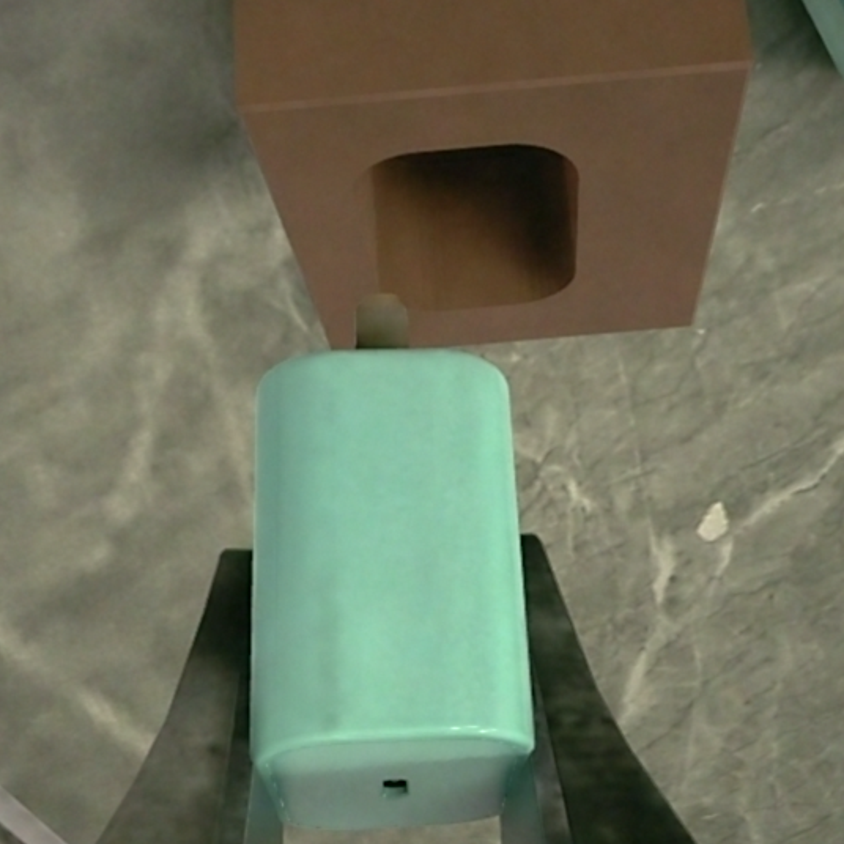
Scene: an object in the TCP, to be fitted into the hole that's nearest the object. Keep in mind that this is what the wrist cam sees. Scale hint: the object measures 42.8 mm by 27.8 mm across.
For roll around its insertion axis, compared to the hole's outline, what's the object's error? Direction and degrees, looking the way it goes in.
Clockwise 6°
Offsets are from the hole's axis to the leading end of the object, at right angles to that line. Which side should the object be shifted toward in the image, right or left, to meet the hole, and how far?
Right, 12.4 mm
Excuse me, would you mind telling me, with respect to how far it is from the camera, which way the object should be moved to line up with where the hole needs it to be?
Farther from the camera
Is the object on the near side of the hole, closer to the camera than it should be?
Yes
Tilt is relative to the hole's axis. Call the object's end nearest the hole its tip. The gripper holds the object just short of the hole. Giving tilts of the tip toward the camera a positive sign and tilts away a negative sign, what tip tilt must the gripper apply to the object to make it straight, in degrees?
+7°
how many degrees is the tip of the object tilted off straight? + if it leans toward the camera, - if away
-7°
